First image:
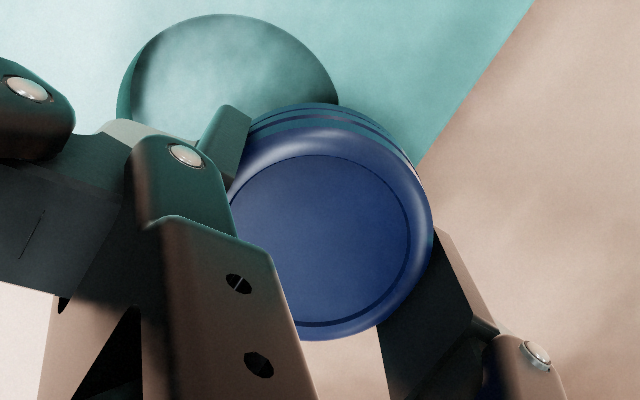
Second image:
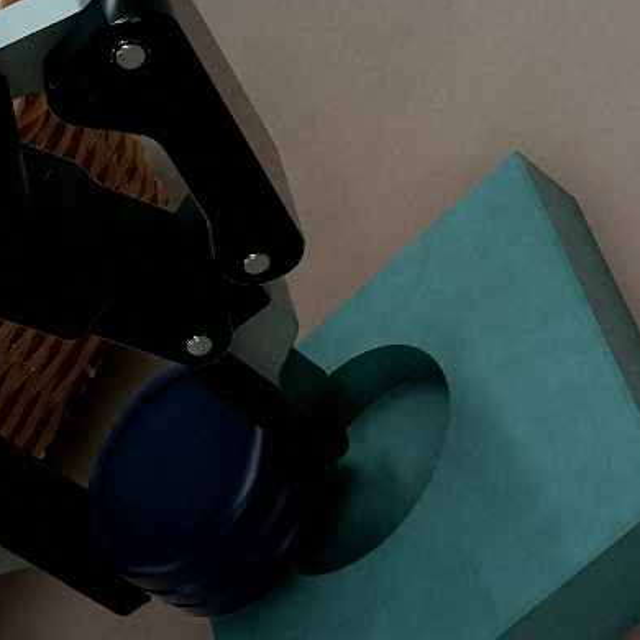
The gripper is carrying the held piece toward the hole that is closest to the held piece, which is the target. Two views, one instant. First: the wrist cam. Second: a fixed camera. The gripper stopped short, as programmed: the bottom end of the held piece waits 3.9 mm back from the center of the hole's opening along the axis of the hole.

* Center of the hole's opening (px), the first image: (230, 128)
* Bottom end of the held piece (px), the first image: (312, 204)
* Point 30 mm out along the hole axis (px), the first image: (213, 194)
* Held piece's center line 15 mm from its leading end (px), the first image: (314, 234)
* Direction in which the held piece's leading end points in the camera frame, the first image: [-0.03, -0.38, 0.93]
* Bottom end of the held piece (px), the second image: (243, 505)
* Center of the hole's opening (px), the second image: (351, 457)
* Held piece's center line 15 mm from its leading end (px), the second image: (189, 470)
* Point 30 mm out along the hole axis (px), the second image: (236, 379)
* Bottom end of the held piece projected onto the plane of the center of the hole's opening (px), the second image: (257, 514)
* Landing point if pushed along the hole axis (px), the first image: (312, 196)
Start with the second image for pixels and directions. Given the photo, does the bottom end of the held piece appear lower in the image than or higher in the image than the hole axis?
Lower
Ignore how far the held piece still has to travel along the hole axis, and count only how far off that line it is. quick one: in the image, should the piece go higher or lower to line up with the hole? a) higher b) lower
a
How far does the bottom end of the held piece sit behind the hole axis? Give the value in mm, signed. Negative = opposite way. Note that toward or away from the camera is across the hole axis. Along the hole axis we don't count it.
15
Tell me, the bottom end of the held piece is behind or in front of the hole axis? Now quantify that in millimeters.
Behind, 15 mm
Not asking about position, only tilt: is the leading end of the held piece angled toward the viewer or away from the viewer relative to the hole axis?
Away
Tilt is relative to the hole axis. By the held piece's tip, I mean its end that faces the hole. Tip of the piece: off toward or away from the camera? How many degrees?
Away, 6°
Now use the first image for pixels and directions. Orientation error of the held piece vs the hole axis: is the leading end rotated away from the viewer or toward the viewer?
Away
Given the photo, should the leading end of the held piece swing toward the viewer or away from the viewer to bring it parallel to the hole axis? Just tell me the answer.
Toward
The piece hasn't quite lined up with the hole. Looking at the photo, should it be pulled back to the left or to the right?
It should be pulled back to the left.
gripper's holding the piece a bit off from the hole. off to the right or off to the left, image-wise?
to the right
